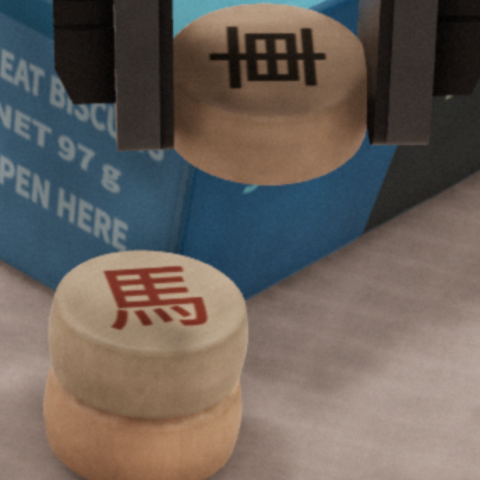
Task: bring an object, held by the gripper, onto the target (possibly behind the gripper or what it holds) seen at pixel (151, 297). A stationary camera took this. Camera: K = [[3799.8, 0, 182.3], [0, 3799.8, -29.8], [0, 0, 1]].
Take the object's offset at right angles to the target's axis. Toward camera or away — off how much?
8.9 mm toward the camera.
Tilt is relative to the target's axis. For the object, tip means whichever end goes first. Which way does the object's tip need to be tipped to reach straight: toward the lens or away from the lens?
Toward the lens, by 6°.
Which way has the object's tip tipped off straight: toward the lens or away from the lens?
Away from the lens, by 6°.
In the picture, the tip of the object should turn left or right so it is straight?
left
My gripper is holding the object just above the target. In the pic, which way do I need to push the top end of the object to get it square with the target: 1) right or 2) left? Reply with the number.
1
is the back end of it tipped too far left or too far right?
left
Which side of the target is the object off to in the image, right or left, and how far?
Right, 12.2 mm
